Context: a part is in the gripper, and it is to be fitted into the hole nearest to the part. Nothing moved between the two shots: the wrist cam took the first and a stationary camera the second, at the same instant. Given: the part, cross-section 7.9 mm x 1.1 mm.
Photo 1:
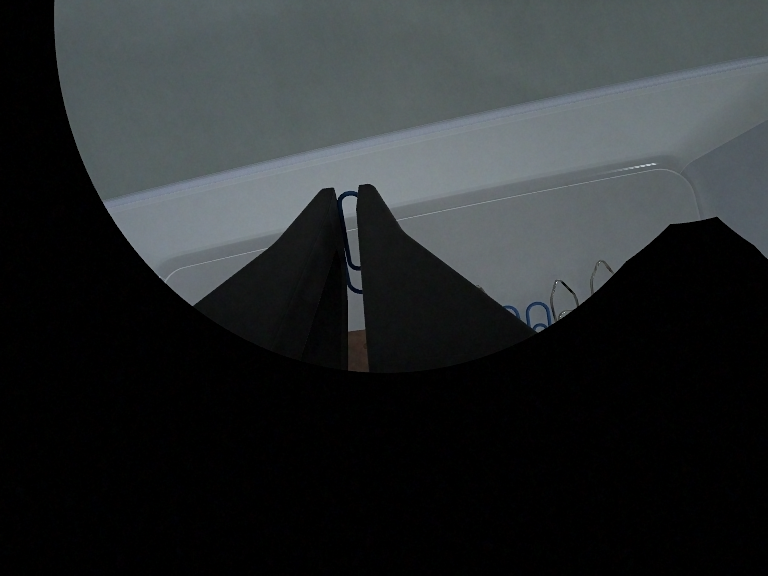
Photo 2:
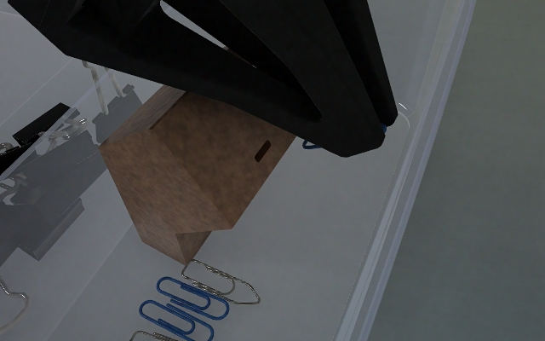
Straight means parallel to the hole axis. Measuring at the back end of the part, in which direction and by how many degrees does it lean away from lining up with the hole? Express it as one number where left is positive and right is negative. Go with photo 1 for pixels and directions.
-6°

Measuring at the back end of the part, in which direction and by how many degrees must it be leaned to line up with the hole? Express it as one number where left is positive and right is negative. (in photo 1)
+6°
